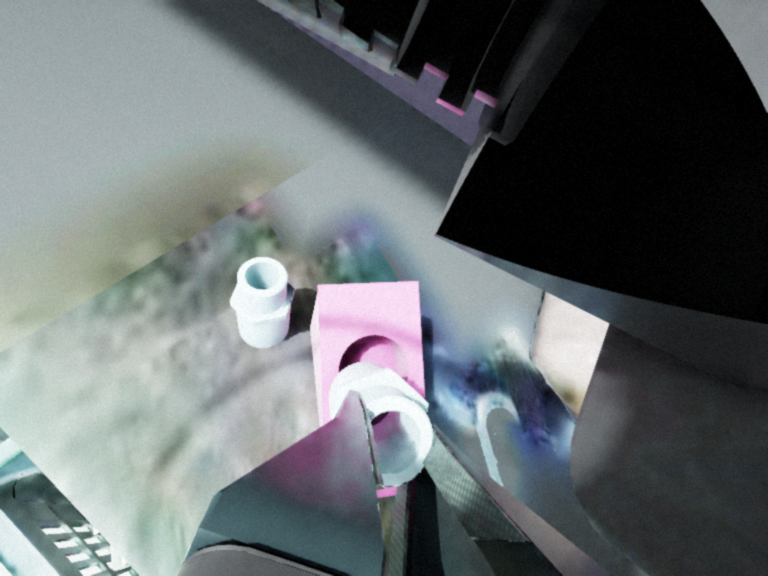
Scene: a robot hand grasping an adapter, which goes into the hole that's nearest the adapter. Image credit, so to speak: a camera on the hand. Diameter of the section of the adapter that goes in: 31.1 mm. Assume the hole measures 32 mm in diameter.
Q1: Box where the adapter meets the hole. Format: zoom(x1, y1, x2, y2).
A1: zoom(260, 280, 480, 500)
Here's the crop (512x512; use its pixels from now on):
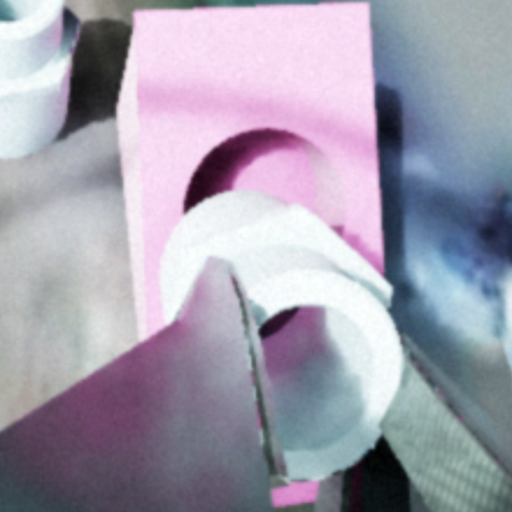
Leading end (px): (242, 272)
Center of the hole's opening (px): (265, 211)
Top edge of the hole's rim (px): (266, 128)
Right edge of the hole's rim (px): (346, 209)
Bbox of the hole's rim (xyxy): [183, 128, 345, 295]
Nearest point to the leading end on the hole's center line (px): (267, 212)
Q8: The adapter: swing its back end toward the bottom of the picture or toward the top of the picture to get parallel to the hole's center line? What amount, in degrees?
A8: Down, 0.5 degrees
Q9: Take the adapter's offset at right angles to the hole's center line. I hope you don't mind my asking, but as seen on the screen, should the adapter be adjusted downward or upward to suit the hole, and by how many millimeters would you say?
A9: Upward, 11.1 mm
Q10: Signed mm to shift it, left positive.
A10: -4.8 mm
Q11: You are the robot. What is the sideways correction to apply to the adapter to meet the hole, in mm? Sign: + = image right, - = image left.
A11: +4.8 mm
